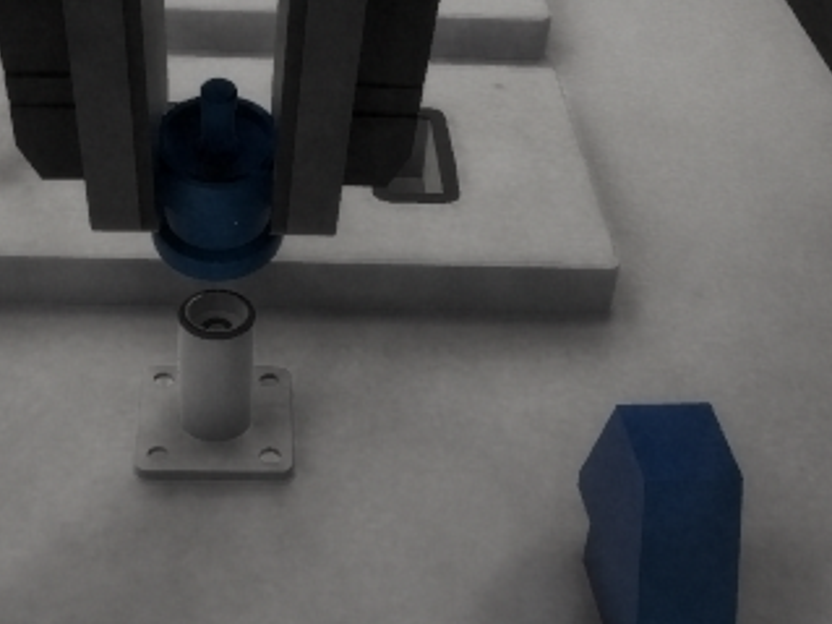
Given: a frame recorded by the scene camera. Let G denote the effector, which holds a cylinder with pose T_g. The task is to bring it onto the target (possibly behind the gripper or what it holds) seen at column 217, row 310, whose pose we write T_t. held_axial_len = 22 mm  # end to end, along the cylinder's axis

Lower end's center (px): x=218, y=233
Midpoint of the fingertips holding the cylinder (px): x=217, y=123
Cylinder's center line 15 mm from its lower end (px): x=218, y=138
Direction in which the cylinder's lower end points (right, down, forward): [-0.07, 0.67, 0.74]
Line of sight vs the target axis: 50 deg
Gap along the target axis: 6 mm
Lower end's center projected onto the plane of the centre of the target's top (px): x=217, y=278
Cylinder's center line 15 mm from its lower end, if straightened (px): x=219, y=117
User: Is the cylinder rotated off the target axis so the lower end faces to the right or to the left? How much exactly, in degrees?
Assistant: 0 deg
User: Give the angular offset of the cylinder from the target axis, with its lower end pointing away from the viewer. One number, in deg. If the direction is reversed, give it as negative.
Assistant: 14
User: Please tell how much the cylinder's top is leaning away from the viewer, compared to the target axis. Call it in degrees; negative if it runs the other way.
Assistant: -14
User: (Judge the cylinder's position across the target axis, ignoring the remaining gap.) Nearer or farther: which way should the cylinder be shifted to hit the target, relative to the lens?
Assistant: Nearer
